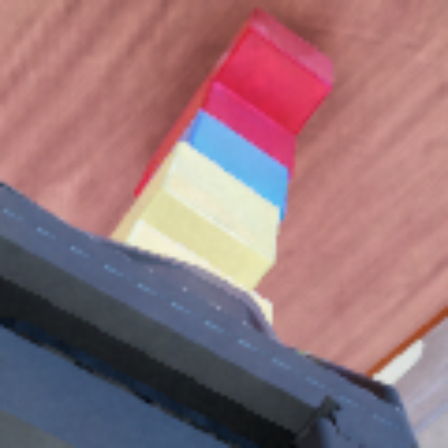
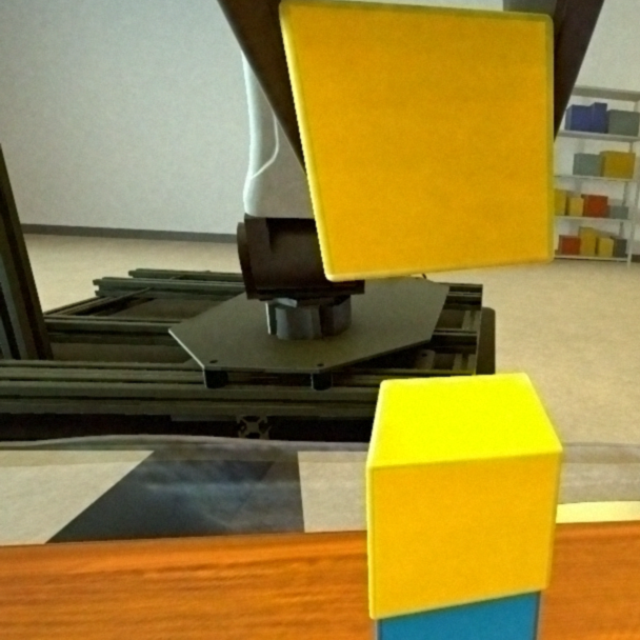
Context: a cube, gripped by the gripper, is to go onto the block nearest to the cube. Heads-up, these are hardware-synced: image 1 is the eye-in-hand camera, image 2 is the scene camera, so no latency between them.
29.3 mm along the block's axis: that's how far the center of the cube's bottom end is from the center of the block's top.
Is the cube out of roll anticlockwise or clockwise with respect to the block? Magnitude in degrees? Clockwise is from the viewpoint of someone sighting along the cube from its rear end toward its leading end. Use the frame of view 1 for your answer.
2° anticlockwise
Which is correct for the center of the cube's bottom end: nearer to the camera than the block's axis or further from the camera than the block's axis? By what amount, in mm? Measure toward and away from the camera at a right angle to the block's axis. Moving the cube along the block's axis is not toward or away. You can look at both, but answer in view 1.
4.6 mm nearer
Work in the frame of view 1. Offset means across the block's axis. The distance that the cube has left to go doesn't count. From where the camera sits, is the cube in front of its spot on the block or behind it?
in front
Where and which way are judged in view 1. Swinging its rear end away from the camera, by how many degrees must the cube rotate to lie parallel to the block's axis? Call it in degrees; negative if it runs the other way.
6
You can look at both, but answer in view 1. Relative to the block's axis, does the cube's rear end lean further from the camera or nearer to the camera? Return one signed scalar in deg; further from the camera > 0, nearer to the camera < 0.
-6
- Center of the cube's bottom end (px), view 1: (164, 322)
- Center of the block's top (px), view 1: (178, 276)
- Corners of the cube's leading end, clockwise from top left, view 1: (137, 216), (275, 305), (189, 421), (57, 339)
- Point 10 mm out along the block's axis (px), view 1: (172, 297)
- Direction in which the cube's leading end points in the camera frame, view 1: [0.10, -0.38, 0.92]
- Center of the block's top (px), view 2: (463, 408)
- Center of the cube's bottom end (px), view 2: (440, 249)
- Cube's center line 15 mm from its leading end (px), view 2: (430, 149)
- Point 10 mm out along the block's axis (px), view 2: (464, 358)
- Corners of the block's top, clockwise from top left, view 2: (380, 377), (527, 371), (568, 448), (361, 468)
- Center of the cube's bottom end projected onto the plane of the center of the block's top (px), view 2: (438, 415)
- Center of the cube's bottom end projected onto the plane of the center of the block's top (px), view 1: (184, 257)
